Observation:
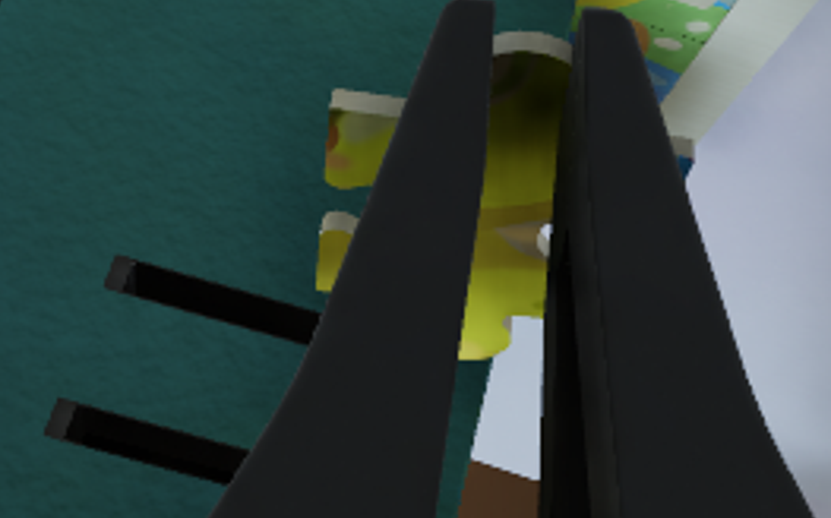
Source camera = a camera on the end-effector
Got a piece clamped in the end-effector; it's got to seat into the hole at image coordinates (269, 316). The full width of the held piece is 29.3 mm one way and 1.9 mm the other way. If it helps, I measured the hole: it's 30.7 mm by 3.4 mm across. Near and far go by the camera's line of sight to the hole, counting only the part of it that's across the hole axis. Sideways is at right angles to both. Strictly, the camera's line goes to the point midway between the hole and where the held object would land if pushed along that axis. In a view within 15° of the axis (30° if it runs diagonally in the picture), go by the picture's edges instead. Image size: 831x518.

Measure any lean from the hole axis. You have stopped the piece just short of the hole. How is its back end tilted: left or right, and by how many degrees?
Left, 8°
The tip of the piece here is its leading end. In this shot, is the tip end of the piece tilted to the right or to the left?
It's tilted to the right.
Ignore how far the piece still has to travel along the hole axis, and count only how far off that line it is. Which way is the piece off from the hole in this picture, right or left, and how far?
Right, 19.0 mm
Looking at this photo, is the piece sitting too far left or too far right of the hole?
It's sitting too far right.
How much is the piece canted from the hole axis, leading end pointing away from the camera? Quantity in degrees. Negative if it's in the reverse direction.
-10
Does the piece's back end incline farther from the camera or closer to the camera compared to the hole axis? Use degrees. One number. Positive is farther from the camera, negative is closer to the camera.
10
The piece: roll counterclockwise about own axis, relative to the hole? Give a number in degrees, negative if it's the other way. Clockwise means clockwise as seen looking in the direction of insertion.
7
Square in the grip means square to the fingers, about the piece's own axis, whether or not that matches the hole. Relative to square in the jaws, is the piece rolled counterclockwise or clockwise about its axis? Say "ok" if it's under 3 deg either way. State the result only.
ok
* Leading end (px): (458, 349)
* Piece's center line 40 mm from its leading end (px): (516, 120)
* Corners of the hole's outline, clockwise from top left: (133, 260), (412, 341), (404, 372), (121, 291)
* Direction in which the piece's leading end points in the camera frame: [-0.16, 0.66, 0.73]
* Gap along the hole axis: 8.6 mm
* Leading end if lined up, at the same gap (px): (275, 293)
